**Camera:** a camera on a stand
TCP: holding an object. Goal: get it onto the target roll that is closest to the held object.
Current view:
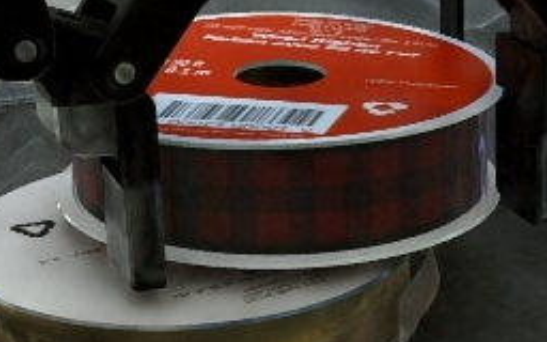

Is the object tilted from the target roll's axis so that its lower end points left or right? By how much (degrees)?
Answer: left, 1°
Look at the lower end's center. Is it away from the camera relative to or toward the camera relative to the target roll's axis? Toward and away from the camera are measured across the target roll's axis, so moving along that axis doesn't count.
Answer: away
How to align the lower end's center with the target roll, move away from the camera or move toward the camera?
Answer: toward
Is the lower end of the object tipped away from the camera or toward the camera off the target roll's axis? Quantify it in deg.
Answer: toward, 1°
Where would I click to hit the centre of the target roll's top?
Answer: (249, 211)
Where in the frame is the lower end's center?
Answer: (281, 185)
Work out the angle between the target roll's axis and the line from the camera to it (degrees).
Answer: 69°
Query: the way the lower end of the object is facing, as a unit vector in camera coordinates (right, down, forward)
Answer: [-0.01, 0.91, 0.41]
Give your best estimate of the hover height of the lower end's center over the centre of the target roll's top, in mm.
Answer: 2 mm
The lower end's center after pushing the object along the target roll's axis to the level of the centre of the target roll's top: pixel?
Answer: (281, 194)
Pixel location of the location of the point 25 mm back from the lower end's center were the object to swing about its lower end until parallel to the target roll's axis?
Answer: (277, 78)
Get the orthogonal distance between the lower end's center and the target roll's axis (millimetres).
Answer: 12 mm
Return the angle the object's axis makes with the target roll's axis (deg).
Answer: 1°
